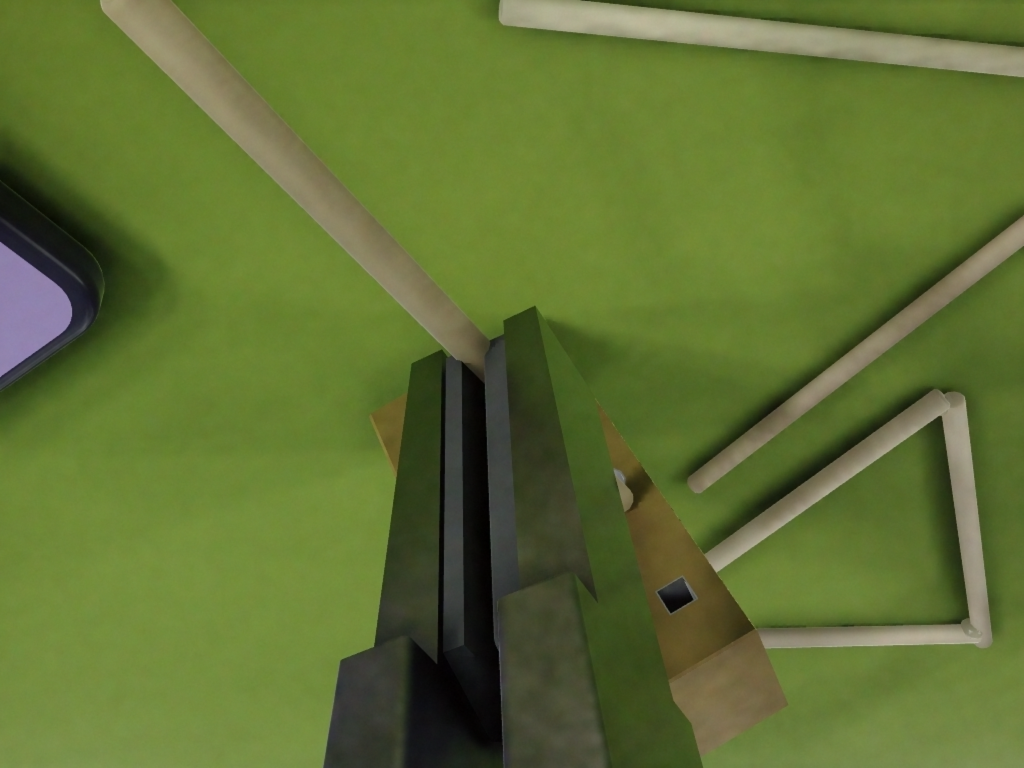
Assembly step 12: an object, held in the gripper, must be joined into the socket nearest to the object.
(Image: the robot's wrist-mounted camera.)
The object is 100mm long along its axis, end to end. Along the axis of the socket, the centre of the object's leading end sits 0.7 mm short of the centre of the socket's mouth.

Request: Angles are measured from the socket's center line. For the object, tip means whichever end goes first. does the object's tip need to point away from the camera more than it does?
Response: no

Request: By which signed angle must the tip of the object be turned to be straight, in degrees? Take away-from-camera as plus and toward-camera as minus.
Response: -8.6°

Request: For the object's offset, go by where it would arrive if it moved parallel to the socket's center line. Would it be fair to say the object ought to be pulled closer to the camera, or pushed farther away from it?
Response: pushed

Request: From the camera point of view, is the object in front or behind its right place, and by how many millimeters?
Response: In front, 4.7 mm

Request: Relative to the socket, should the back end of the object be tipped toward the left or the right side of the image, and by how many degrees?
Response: Toward the right side, 8.9 degrees

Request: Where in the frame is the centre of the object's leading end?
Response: (621, 501)

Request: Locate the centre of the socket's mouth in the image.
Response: (605, 484)

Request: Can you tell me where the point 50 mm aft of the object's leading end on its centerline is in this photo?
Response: (452, 328)

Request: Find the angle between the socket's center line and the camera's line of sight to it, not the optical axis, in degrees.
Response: 39.8°

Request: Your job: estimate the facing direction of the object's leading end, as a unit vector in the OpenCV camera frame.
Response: [0.44, 0.46, 0.77]

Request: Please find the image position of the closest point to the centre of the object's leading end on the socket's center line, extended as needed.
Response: (604, 482)

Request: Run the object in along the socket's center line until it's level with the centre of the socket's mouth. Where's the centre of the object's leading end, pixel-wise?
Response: (622, 504)

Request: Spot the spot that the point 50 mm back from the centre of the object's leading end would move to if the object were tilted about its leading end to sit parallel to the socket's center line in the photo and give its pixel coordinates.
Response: (492, 251)
